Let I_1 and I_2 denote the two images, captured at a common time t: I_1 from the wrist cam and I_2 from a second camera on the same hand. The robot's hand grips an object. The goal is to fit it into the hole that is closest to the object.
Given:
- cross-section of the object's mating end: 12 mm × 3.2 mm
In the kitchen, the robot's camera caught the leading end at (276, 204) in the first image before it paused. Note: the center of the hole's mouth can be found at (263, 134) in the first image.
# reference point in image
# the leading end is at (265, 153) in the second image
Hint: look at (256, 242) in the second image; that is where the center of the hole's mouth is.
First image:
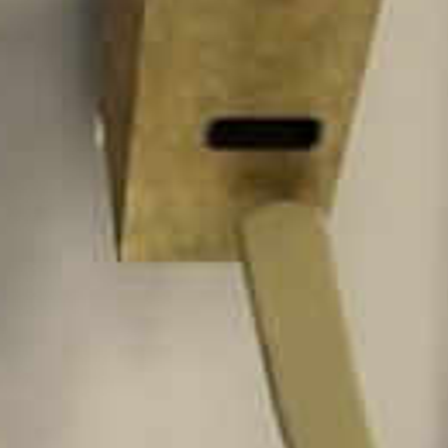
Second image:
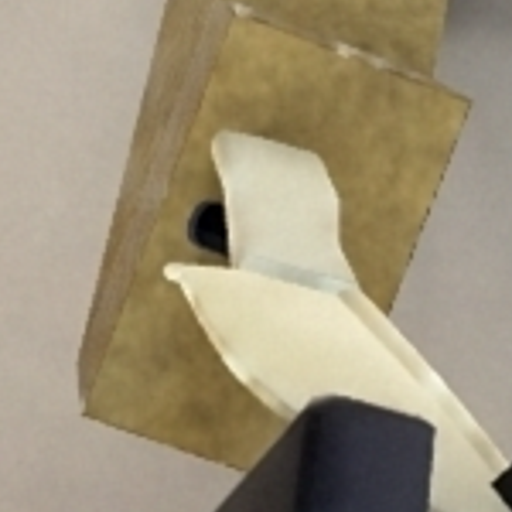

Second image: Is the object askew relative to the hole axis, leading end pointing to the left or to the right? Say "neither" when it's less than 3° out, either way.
neither

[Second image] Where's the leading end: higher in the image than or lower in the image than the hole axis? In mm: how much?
10 mm higher

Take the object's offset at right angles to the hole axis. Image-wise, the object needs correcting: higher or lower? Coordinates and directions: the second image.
Lower

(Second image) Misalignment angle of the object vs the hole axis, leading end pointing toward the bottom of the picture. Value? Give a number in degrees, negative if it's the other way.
-1.0

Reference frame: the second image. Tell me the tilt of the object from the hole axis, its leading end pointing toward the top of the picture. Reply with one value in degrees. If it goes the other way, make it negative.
1.0

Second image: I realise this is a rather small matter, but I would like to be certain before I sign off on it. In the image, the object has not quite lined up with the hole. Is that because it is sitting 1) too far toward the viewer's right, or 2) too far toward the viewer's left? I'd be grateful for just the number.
1

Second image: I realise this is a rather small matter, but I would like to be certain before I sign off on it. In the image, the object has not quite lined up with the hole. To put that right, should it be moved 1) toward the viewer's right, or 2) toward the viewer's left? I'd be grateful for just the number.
2

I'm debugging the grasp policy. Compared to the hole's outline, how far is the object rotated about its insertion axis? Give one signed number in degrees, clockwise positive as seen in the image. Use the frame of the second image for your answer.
-6.0°

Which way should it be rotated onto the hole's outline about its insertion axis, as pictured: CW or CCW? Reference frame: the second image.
CW
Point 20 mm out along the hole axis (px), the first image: (283, 261)
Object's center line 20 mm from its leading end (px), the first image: (297, 327)
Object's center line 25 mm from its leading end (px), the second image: (284, 187)
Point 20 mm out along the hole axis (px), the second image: (273, 272)
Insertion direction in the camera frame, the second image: [-0.14, -0.15, 0.98]
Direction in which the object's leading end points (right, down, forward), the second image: [-0.12, -0.17, 0.98]
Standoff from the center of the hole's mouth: 2 mm
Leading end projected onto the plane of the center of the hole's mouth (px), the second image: (263, 150)
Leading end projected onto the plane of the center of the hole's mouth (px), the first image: (274, 192)

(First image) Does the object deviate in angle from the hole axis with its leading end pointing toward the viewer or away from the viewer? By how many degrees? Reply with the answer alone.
1.1° away

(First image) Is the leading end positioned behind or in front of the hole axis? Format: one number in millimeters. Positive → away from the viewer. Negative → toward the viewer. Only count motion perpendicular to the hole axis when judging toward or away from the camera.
10

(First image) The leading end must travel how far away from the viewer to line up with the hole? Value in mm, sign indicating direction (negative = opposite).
-10
